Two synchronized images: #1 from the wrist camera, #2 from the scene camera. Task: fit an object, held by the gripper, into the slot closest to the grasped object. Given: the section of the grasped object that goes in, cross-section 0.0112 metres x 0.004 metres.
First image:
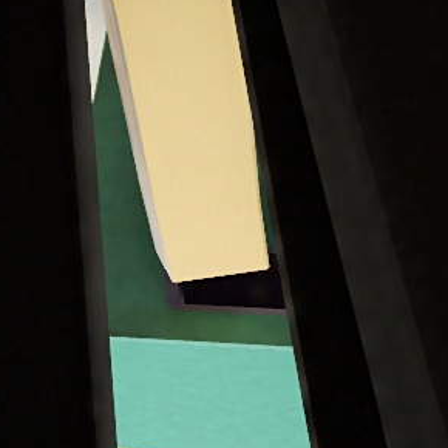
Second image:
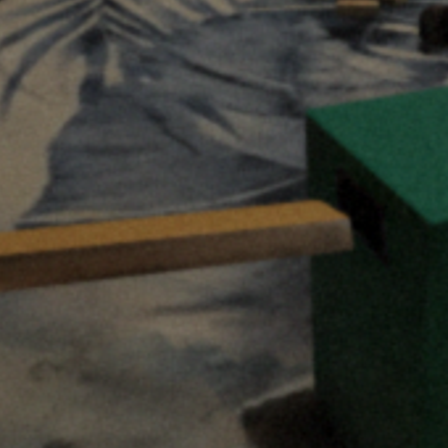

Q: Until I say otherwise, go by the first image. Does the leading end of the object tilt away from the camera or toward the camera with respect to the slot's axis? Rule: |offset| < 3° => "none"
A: away
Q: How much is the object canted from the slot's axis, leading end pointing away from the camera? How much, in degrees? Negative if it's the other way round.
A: 6
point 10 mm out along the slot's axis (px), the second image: (292, 228)
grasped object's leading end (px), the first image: (212, 260)
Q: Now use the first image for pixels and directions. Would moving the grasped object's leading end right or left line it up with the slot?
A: right
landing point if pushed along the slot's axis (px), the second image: (367, 216)
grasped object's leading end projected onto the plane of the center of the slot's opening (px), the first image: (216, 281)
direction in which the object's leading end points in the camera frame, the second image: [0.92, -0.13, 0.36]
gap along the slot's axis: 4.5 mm
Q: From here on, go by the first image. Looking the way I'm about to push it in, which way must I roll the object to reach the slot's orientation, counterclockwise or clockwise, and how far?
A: Clockwise, 12°.
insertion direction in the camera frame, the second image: [0.92, -0.22, 0.33]
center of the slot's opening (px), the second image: (361, 213)
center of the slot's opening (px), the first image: (233, 278)
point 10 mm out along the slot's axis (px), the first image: (225, 228)
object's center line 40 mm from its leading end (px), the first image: (168, 41)
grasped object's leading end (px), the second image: (336, 223)
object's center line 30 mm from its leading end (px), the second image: (100, 250)
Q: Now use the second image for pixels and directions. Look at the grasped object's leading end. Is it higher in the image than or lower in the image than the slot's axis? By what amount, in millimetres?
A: lower, 0.5 mm
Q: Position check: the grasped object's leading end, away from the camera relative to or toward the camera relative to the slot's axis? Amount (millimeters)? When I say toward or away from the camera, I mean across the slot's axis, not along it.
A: toward, 1.8 mm
